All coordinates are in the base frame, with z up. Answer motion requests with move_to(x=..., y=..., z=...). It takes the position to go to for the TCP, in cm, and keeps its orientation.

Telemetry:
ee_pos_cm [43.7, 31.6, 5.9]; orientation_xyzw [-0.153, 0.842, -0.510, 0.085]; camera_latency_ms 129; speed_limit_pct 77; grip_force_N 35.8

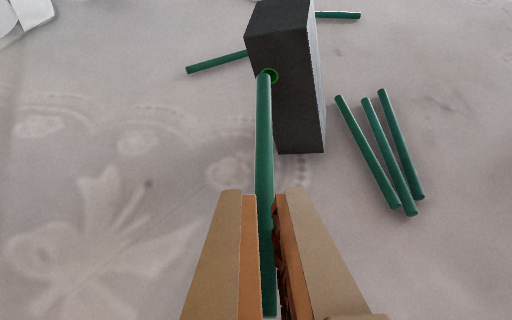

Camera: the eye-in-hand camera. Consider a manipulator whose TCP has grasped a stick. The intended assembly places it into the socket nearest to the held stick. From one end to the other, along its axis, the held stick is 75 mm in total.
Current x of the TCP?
43.7
